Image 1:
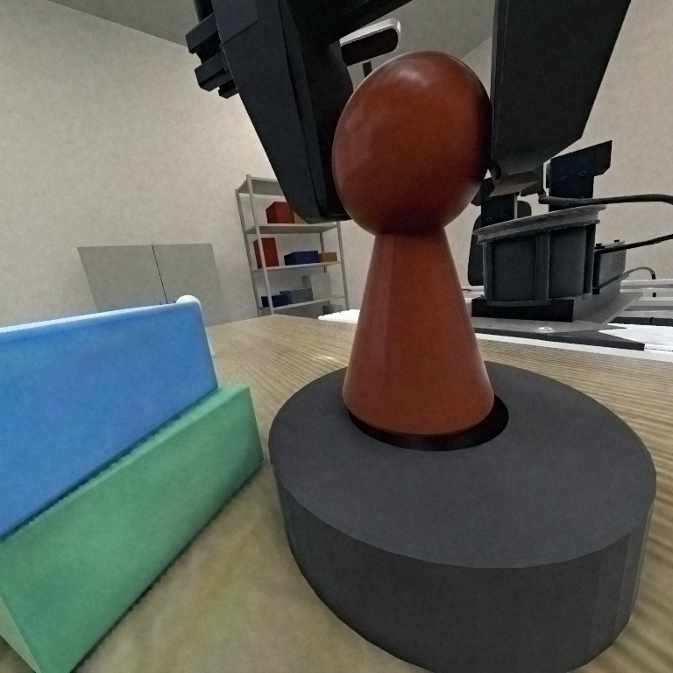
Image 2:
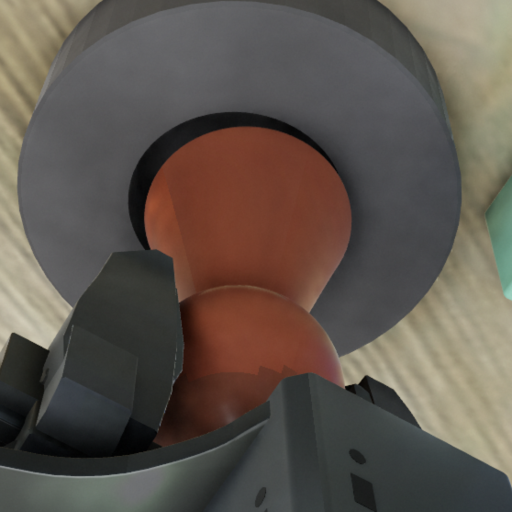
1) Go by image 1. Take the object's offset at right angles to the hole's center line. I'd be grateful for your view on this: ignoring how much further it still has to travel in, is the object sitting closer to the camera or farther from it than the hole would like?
closer
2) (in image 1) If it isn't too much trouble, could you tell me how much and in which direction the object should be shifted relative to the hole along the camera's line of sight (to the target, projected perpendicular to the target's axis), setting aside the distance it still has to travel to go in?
1.1 mm away from the camera
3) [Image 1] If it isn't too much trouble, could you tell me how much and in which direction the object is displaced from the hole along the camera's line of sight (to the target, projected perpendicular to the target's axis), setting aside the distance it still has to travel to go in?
1.1 mm toward the camera
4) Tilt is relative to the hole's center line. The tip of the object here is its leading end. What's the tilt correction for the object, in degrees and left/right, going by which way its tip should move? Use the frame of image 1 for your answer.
2° right
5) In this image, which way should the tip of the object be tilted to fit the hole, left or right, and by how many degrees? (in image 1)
Right, 2 degrees
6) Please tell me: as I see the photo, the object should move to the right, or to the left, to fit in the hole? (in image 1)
To the right
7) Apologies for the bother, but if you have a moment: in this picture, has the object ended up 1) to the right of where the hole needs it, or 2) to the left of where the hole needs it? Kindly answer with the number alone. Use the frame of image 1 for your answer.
2
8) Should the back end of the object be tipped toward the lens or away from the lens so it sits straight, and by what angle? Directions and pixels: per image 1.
Away from the lens, 6°
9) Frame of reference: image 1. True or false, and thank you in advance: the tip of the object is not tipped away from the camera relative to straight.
False
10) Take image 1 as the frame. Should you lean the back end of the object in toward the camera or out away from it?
away
